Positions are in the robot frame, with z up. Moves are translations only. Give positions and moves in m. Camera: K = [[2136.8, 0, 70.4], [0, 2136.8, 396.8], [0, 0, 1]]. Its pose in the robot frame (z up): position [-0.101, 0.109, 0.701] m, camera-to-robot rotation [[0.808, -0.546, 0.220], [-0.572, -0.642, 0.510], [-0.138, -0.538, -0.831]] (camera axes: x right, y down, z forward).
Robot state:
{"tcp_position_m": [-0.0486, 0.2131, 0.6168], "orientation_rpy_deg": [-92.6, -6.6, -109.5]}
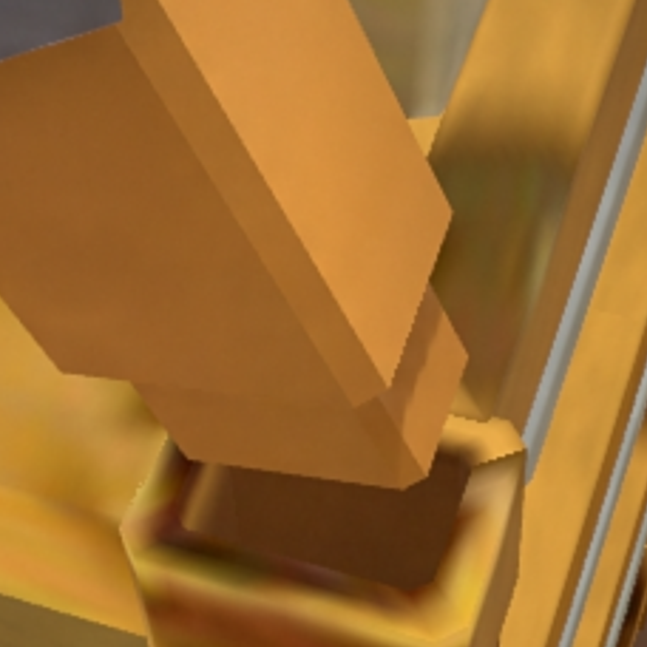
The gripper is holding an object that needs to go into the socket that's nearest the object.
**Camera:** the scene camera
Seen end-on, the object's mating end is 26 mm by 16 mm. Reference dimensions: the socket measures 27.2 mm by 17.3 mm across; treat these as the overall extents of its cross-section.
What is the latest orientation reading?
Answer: [-92.6, -6.6, -109.5]
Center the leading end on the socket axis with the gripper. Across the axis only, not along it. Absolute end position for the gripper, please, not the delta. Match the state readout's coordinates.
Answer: [-0.0489, 0.2133, 0.6168]
